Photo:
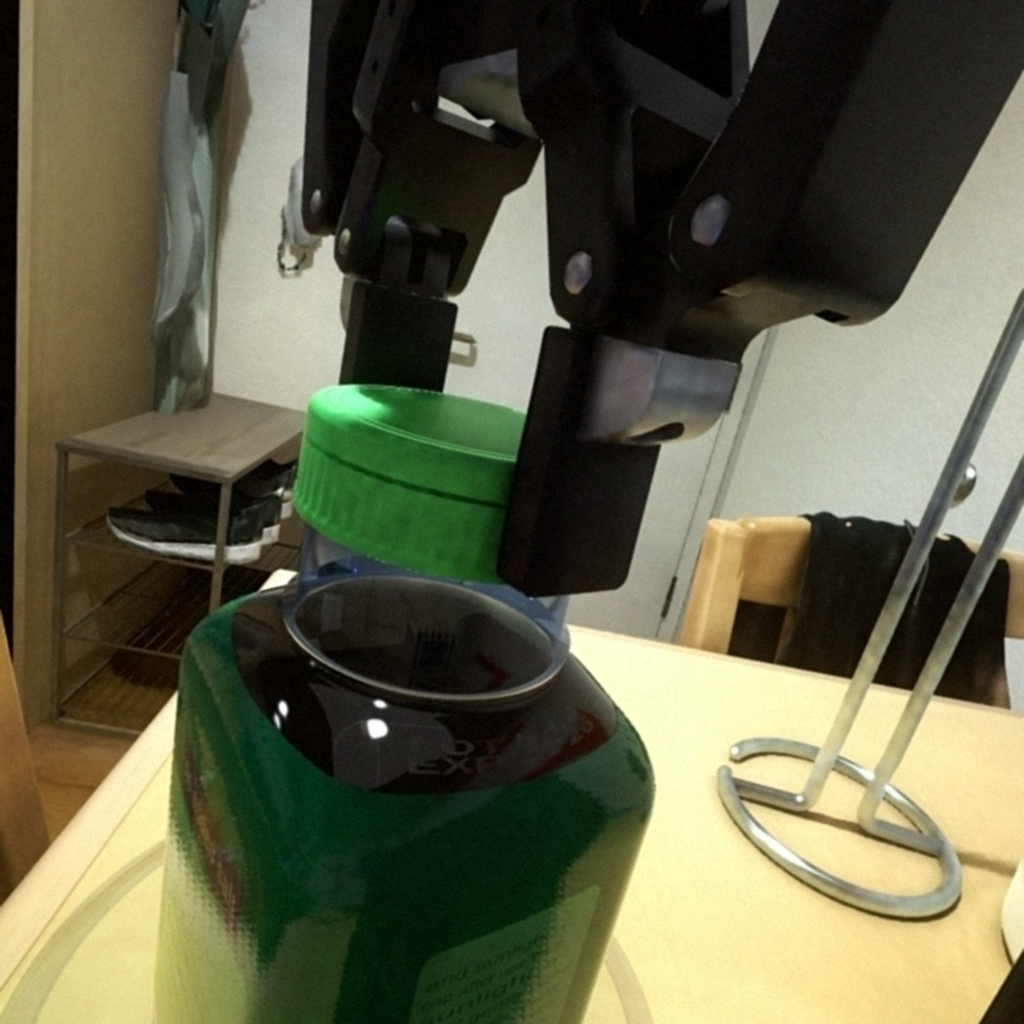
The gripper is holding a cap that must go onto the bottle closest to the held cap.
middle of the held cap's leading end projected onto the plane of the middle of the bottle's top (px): (436, 606)
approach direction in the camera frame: [-0.21, 0.93, 0.29]
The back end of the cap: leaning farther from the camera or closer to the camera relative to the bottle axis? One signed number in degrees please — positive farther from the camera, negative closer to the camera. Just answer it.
0
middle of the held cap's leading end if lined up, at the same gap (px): (449, 517)
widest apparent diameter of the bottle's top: 290 px
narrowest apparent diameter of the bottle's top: 129 px
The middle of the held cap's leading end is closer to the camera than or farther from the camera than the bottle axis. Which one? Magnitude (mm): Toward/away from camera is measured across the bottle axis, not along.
farther, 1 mm
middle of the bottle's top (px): (431, 606)
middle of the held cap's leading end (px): (454, 517)
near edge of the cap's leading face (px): (443, 578)
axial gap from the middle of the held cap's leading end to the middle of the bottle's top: 19 mm
